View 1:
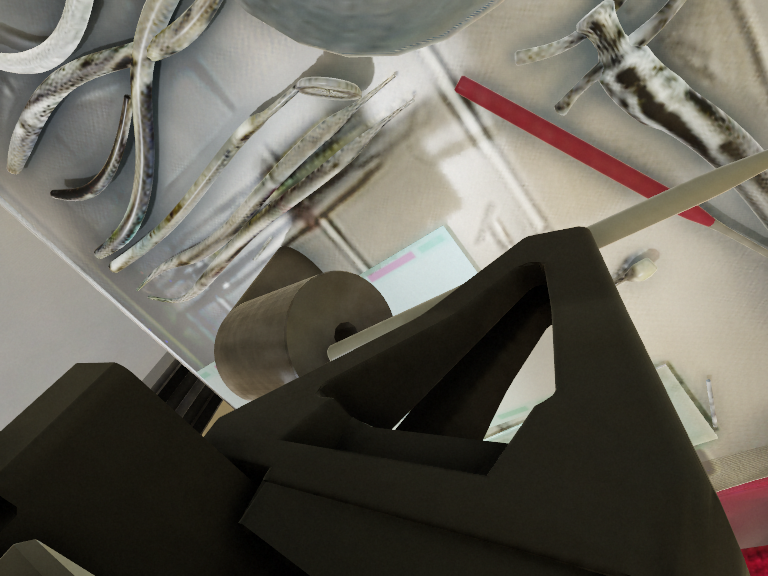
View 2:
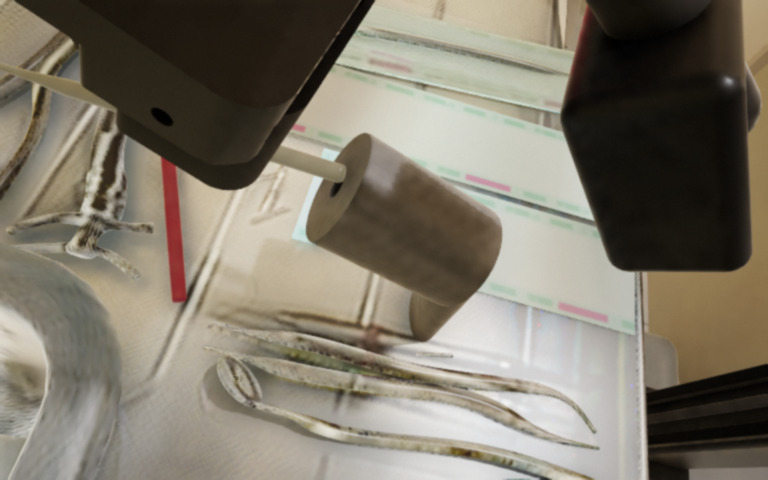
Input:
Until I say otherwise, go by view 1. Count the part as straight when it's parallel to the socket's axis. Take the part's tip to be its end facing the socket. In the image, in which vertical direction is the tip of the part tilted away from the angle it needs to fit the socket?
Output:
Down
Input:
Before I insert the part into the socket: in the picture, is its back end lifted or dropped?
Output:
Lifted
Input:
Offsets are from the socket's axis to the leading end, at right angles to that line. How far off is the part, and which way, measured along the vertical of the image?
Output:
5 mm toward the bottom
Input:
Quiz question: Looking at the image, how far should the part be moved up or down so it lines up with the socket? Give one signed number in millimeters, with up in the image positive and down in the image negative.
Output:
+5 mm
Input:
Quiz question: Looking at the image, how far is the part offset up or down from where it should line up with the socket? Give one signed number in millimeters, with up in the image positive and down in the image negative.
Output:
-5 mm
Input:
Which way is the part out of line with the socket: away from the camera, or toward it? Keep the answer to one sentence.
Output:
It is out of line toward the camera.
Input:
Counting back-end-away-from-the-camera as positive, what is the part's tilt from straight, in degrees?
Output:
31 degrees
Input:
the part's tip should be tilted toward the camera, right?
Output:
no
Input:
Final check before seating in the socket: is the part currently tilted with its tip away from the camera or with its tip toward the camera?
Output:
It is tilted with its tip 31° toward the camera.
